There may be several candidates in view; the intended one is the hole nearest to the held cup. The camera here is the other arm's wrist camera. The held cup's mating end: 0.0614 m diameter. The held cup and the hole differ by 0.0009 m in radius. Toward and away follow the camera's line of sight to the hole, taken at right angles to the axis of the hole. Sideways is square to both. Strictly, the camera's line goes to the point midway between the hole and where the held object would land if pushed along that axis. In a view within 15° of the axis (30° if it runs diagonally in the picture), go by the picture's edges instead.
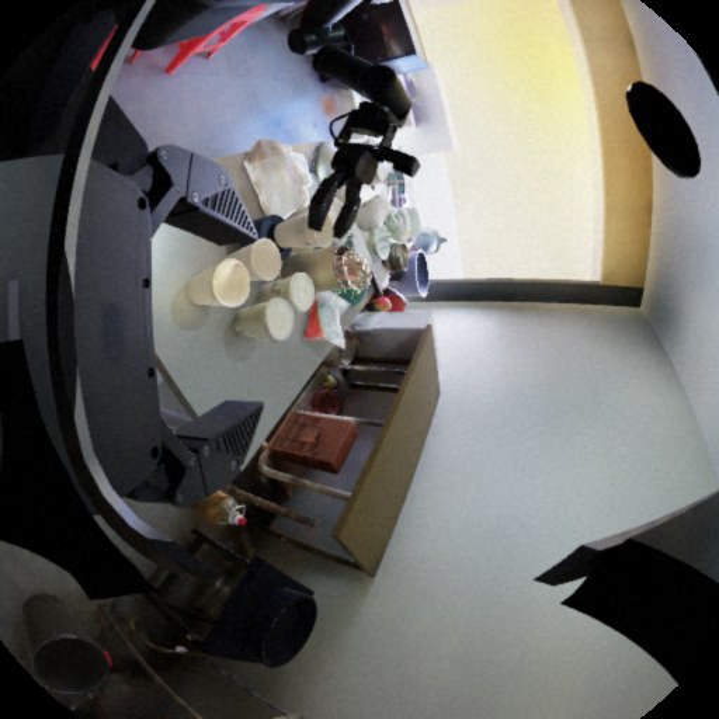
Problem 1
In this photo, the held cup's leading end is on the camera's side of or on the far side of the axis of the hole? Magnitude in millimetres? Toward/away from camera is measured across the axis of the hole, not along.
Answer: Unclear from this view: probably between 9 mm to the camera's side and 10 mm to the far side. I'd look again from closer, or from another side.
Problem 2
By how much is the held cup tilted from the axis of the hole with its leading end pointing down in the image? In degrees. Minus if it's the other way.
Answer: -1
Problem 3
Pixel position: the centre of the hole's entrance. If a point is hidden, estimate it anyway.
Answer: (277, 238)
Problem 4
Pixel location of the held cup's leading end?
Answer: (281, 235)
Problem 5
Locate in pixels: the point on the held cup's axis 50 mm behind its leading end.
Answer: (301, 231)
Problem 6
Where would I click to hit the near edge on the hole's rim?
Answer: (267, 240)
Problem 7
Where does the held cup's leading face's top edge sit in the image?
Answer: (279, 223)
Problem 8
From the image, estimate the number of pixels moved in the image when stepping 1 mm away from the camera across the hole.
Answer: 0.3
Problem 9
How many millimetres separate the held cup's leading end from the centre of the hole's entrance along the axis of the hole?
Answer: Unclear from this far: roughly 0 to 51 mm. A closer look would help.
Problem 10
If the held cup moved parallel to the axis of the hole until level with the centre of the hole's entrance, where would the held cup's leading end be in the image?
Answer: (278, 236)
